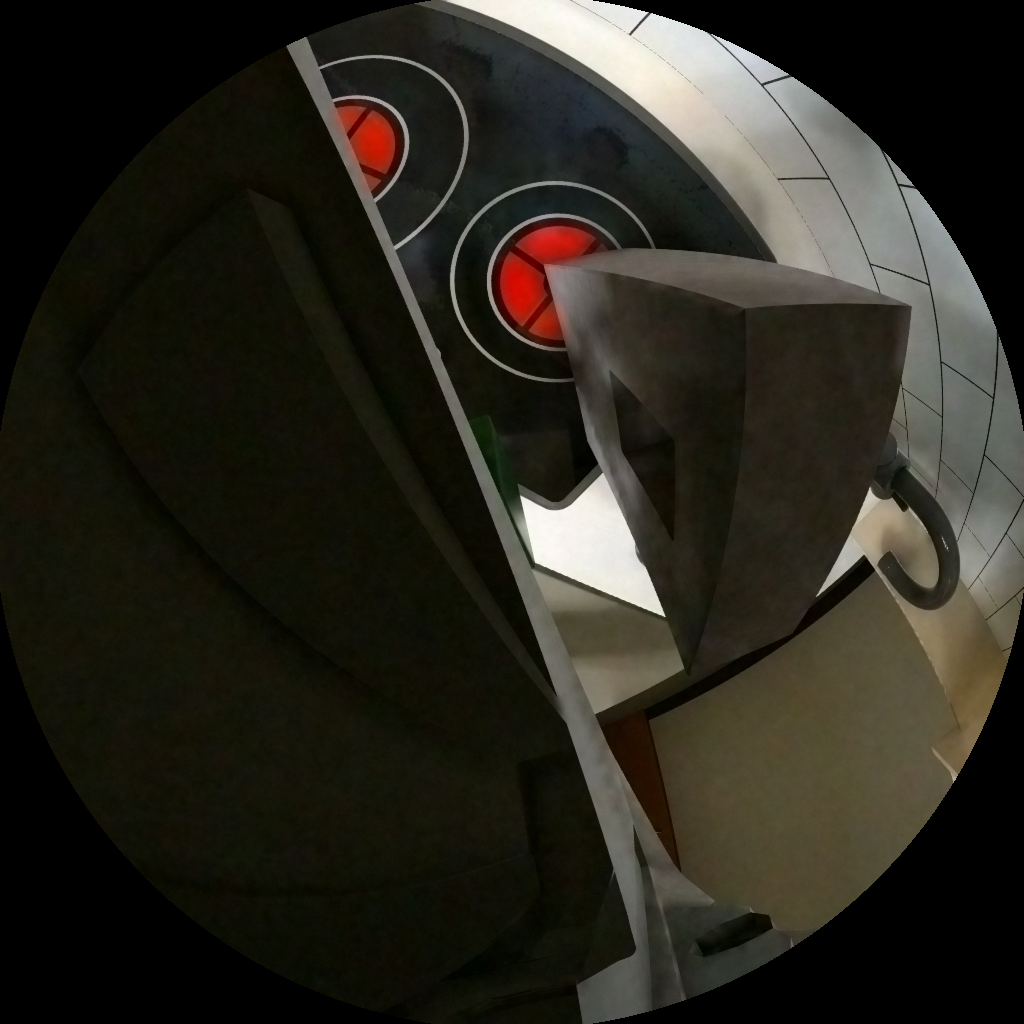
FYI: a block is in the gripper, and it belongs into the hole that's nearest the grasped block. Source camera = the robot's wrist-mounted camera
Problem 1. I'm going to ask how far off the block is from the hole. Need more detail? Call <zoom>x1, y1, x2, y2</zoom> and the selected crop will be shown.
<zoom>450, 350, 740, 640</zoom>
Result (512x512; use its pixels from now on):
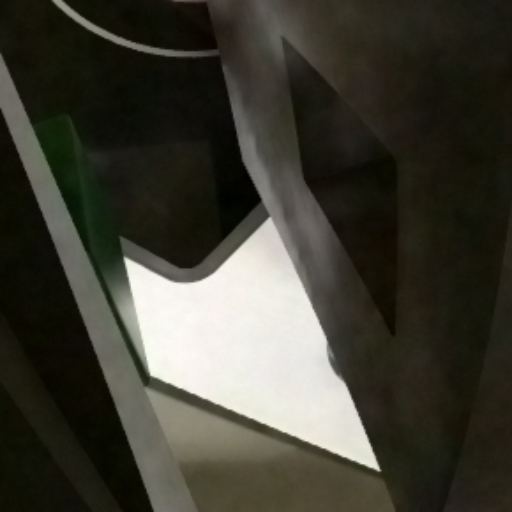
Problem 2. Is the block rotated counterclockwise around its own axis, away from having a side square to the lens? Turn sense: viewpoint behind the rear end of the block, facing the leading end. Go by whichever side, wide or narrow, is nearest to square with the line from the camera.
No
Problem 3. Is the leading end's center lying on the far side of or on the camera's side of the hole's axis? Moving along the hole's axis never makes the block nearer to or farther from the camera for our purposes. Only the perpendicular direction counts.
Far side
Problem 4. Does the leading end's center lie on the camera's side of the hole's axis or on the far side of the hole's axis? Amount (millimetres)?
Far side, 7.9 mm
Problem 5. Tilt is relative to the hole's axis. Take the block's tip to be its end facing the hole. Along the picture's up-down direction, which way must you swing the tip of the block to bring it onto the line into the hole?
Downward
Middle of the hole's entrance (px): [337, 171]
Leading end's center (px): [107, 236]
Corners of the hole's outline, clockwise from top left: [280, 33], [396, 159], [394, 340], [303, 179]
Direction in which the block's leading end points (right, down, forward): [0.94, -0.32, -0.12]
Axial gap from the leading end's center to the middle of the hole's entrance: 33.2 mm
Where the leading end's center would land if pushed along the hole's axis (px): [324, 176]
